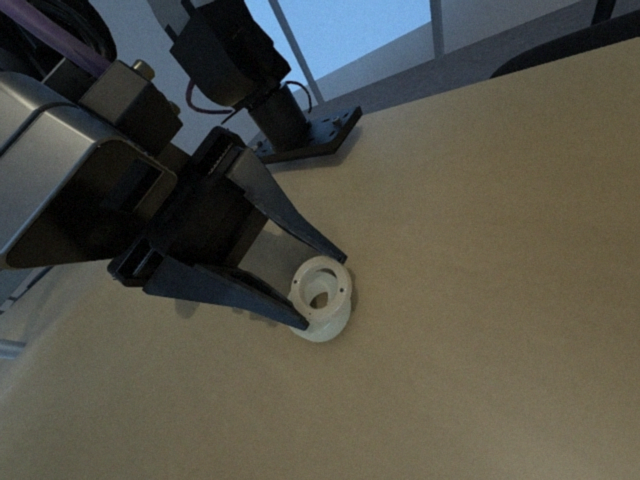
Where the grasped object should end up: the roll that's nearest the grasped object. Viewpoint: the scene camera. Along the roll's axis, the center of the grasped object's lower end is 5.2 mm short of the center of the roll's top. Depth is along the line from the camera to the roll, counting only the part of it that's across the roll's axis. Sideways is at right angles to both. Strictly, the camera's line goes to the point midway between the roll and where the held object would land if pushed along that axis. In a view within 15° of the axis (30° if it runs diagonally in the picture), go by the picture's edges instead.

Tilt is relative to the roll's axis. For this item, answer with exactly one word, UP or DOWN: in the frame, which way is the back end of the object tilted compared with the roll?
DOWN
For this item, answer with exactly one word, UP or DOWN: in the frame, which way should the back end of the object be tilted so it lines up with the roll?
UP
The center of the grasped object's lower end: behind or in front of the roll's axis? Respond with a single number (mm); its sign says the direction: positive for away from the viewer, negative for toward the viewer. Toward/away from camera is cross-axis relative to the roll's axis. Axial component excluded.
-6.7
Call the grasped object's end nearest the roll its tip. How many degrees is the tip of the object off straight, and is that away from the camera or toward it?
9°, away from the camera
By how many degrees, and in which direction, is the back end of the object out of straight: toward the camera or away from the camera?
9°, toward the camera
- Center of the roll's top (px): (310, 300)
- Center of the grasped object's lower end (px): (323, 288)
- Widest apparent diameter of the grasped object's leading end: 63 px
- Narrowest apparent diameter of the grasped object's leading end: 54 px
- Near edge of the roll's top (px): (332, 319)
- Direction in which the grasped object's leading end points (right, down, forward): [0.46, 0.41, 0.79]
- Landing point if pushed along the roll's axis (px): (326, 292)
